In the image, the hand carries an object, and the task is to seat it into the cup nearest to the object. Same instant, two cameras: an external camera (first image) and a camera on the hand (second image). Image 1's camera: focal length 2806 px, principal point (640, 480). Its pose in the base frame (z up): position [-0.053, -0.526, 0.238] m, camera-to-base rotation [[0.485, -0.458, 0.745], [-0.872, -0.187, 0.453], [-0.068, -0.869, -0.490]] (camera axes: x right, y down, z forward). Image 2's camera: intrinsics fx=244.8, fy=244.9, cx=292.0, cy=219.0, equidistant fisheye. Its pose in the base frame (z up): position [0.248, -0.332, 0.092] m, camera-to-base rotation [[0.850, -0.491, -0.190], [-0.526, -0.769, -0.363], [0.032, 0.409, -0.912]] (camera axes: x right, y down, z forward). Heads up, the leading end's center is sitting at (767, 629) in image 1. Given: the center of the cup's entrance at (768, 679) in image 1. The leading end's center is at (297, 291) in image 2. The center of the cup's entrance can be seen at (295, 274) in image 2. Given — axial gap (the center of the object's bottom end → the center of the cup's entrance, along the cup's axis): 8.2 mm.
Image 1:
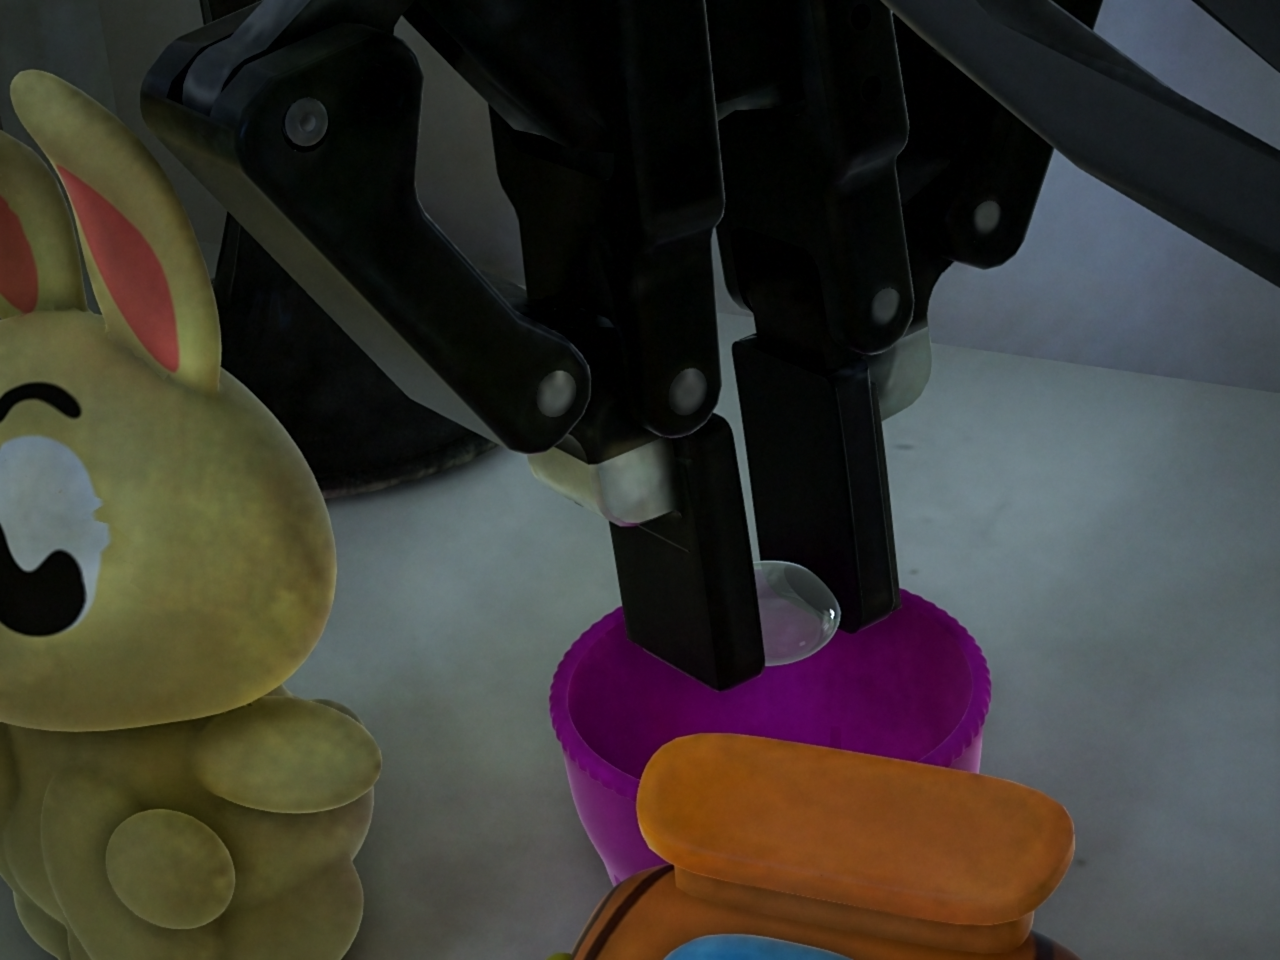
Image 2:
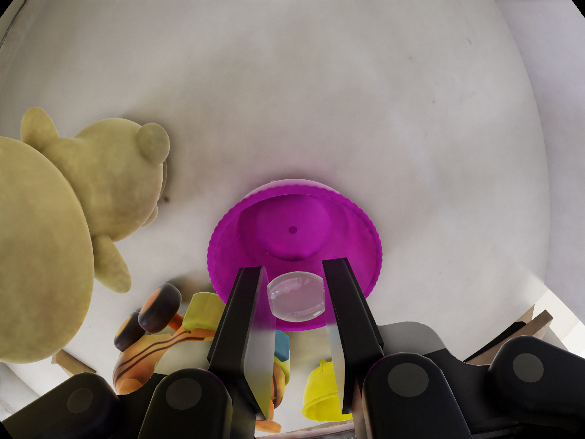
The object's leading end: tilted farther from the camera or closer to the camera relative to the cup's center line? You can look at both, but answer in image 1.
farther
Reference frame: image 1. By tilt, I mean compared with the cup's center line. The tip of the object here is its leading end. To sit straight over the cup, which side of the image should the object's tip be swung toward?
Right
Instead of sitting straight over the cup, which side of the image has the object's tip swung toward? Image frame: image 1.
Left
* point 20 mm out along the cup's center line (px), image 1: (761, 553)
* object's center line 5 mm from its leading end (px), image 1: (767, 599)
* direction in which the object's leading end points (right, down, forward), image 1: [0.04, 0.83, 0.56]
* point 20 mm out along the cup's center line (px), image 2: (299, 319)
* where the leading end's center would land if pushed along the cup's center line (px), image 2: (296, 275)
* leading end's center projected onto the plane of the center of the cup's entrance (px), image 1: (770, 680)
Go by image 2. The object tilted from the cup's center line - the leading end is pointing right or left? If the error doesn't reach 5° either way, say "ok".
ok
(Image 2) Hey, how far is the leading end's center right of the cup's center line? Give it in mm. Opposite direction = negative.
0
